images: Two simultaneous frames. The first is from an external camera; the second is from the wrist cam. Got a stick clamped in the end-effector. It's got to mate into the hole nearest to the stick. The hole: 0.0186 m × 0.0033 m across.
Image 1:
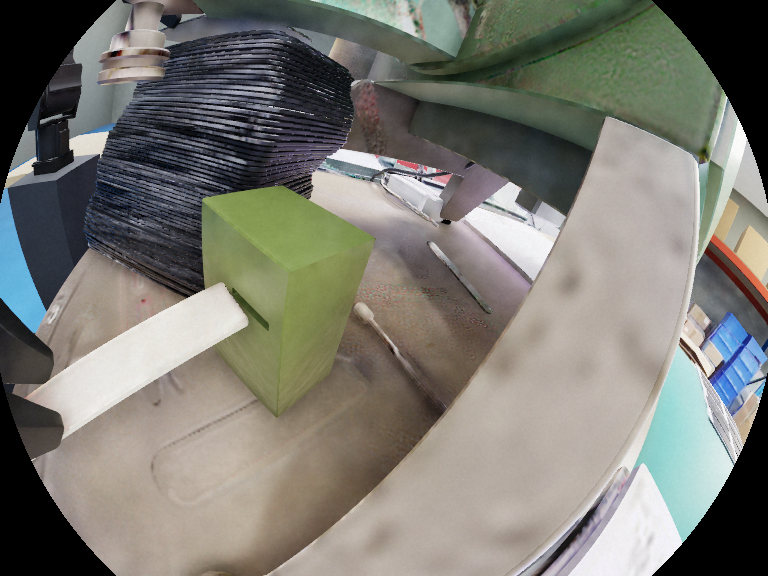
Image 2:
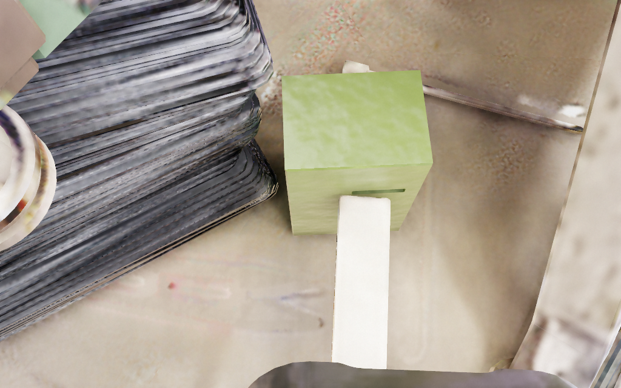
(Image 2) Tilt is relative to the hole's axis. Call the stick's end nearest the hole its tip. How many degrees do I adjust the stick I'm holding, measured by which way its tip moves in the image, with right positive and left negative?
-6.9°
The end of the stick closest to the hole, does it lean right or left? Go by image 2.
It leans right.
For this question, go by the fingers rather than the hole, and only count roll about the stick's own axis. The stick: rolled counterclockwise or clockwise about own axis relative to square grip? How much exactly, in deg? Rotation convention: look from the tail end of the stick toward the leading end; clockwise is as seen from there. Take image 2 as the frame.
3.5° clockwise
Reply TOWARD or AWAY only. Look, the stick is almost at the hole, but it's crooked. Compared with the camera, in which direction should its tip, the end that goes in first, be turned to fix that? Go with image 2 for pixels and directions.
AWAY
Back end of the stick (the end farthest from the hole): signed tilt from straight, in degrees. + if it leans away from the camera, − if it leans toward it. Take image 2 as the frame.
8.2°
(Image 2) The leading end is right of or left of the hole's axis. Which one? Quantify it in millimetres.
4.9 mm left
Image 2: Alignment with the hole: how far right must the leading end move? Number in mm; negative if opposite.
4.9
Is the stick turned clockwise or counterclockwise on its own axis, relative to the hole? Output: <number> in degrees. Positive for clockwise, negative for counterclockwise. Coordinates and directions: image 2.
3.1
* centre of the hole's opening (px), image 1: [249, 308]
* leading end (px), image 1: [235, 301]
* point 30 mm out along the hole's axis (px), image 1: [157, 356]
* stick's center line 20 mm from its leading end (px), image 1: [176, 332]
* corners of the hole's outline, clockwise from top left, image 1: [232, 286], [269, 323], [268, 332], [232, 295]
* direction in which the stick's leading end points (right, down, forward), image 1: [0.63, -0.41, 0.66]
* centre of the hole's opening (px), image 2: [378, 191]
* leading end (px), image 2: [364, 197]
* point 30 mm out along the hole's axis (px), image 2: [386, 276]
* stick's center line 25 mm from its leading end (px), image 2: [362, 269]
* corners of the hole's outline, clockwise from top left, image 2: [351, 191], [405, 188], [404, 192], [351, 194]
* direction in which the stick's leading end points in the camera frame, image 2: [0.05, -0.98, 0.20]
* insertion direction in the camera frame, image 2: [-0.05, -0.94, 0.35]
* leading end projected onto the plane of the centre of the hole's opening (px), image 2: [364, 192]
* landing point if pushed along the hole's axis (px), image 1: [239, 299]
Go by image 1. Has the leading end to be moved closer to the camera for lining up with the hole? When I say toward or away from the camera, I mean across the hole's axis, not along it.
yes
